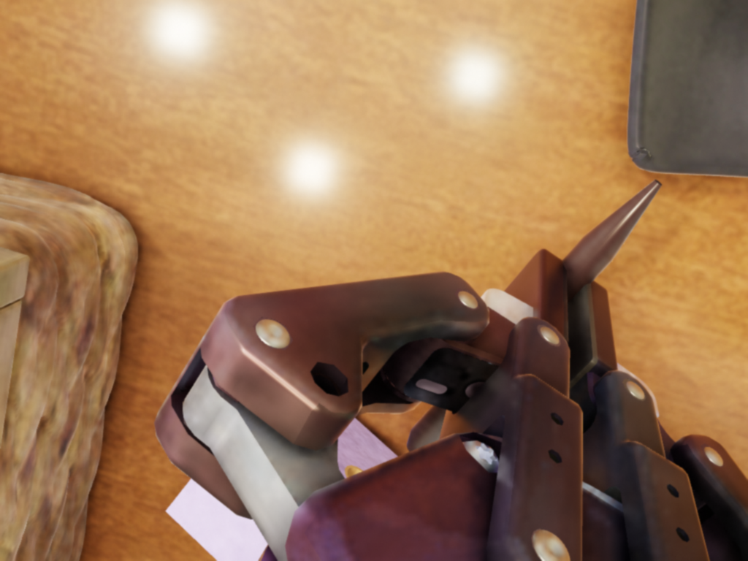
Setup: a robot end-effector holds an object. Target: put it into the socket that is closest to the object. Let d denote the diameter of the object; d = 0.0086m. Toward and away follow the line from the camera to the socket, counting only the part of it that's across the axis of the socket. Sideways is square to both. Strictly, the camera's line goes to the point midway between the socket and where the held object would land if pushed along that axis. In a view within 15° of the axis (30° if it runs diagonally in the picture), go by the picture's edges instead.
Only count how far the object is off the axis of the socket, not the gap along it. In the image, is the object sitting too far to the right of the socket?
Yes
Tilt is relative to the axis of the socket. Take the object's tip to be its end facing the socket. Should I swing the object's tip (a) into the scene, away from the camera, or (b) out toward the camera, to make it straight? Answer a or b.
b
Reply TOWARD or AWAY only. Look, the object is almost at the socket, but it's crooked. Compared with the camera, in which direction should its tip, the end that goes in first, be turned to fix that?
TOWARD
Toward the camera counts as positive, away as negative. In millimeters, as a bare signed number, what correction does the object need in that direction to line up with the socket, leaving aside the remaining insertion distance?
5
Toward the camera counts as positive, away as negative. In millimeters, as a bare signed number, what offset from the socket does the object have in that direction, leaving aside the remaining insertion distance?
-5
